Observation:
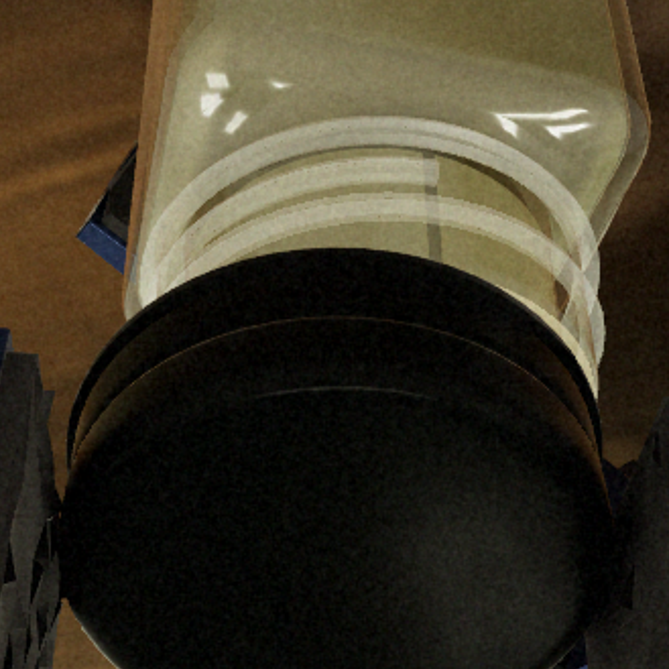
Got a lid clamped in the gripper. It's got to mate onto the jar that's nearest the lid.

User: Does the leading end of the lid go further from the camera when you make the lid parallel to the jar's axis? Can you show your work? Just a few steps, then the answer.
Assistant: Leading end at (332,464)
10 mm back along its center line: (334,559)
If it were straight, that would be at (334,575)
The difference has a component of 13.9 px nearer to the camera
At about 6.87 px/mm, that's 13.9 / 6.87 = 2.0 mm
Its rear end leans asin(2.0 / 10) = 12° that way, so its leading end points further from the camera
=> no

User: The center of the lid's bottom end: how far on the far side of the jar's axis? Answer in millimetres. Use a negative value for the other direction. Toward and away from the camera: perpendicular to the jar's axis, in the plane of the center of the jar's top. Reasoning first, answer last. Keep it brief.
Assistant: Leading end at (332,464), jar at (371,417)
Gap along the axis ≈ 4.3 mm
Pushed straight on, it lands at (332,421)
Its miss has a component of 2.8 px further from the camera
Scale that way ≈ 7.47 px/mm
Offset = 2.8 / 7.47 = 0.4 mm
=> 0.4

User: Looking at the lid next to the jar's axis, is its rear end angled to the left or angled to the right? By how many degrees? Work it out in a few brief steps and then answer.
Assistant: Leading end at (332,464)
10 mm back along its center line: (334,559)
If it were straight, that would be at (334,575)
The difference has a component of 0.9 px to the right
At about 13.58 px/mm, that's 0.9 / 13.58 = 0.1 mm
Its rear end leans asin(0.1 / 10) = 1° that way, so its leading end points to the left
=> right, 1 degree

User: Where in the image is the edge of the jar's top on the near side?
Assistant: (371,260)

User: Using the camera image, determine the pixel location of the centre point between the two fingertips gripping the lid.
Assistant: (337,485)

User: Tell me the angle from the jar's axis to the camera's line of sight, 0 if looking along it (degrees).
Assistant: 53 degrees

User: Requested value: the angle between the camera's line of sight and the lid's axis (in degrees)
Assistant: 44 degrees

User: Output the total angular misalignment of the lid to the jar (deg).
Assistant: 12 degrees
